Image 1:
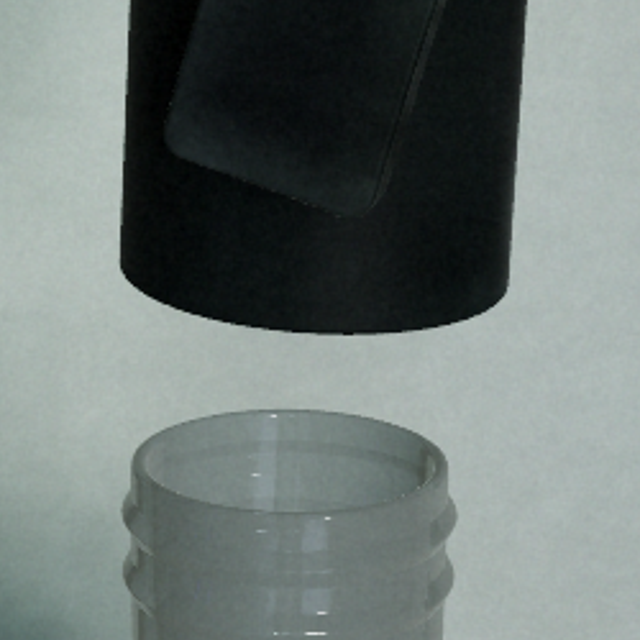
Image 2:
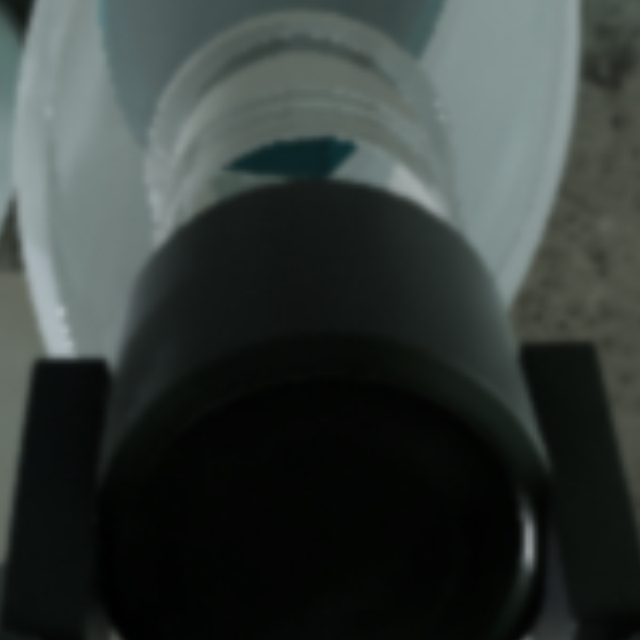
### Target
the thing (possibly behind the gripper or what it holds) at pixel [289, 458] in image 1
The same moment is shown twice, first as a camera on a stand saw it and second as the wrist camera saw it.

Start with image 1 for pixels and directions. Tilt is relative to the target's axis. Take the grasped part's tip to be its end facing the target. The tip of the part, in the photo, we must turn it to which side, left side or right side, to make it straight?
right
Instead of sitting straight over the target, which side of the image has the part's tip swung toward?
Left
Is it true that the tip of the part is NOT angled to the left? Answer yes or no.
no
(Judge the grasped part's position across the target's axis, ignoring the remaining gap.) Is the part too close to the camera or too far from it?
Too close
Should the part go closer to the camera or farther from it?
Farther
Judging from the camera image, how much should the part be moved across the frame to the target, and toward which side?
2.3 mm toward the left
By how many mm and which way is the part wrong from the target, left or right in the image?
2.3 mm right
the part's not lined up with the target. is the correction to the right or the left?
to the left
